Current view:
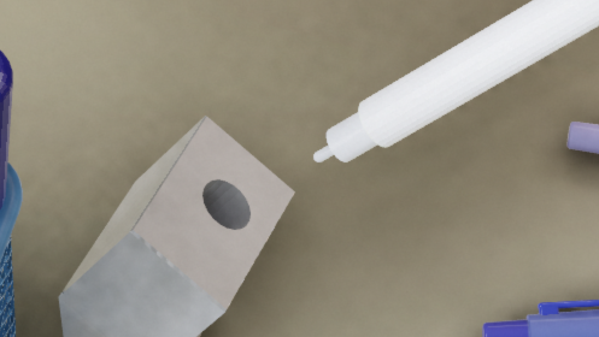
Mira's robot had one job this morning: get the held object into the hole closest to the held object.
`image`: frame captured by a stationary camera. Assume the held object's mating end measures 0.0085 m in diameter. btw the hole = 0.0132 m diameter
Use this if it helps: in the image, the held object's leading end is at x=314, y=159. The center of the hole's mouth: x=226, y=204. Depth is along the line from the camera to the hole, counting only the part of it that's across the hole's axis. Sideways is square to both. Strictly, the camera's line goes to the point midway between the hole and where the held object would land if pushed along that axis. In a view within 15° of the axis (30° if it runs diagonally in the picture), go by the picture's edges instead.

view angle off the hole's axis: 48°
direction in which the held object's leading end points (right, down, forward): [-0.74, 0.45, 0.51]
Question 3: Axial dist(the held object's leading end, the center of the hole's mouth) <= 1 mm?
no
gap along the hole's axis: 25 mm
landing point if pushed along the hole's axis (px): x=253, y=213
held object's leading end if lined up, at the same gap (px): x=288, y=149
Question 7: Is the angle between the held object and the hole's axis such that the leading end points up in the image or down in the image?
up
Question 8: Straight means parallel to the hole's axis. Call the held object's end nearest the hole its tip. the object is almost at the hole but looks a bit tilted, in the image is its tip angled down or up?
its tip is angled up.
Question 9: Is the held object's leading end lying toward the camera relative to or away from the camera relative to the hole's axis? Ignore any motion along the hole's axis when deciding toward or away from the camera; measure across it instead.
away
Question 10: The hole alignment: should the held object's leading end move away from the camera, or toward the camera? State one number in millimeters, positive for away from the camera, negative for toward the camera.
-5
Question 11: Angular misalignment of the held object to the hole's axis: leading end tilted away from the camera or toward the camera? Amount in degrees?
10° toward
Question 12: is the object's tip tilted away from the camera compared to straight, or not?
no
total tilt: 14°
